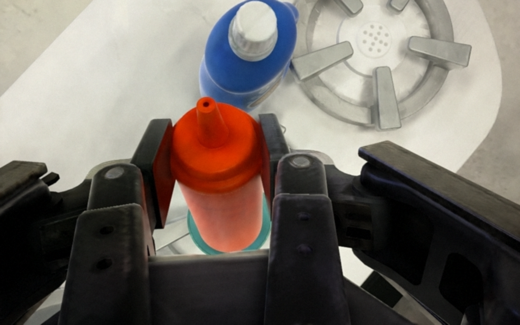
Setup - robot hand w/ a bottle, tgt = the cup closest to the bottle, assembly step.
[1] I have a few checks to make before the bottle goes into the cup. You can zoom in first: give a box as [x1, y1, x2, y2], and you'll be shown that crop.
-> [80, 5, 400, 325]
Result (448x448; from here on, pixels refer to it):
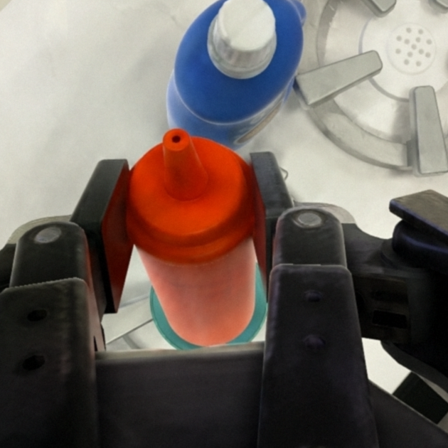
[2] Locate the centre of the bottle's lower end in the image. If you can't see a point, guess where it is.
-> (209,302)
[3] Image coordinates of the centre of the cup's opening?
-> (210,299)
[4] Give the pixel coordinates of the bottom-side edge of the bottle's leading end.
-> (208,347)
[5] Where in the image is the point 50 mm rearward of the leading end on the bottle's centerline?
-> (200,252)
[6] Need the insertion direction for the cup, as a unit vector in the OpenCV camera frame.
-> [-0.09, -0.01, 1.00]
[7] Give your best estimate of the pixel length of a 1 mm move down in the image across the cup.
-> 2.4
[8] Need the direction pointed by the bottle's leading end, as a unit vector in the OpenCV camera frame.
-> [-0.01, 0.44, 0.90]
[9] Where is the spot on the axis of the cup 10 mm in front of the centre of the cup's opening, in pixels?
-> (210,303)
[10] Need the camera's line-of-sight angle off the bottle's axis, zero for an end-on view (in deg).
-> 18 deg
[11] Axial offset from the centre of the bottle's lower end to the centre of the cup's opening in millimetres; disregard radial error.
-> Unclear from nearly end-on: probably 0 to 20 mm. A look from the side would help.
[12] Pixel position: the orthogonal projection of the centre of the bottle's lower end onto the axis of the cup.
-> (210,303)
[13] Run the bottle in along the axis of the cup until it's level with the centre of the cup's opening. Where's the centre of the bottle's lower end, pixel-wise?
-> (209,298)
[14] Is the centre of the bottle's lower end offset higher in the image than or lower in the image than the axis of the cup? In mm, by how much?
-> higher, 0.4 mm
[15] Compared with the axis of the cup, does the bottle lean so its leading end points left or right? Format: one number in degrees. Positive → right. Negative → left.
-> 4
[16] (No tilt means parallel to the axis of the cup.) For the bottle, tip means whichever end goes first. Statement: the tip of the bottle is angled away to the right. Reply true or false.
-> true
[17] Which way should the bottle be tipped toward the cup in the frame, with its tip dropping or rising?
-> rising
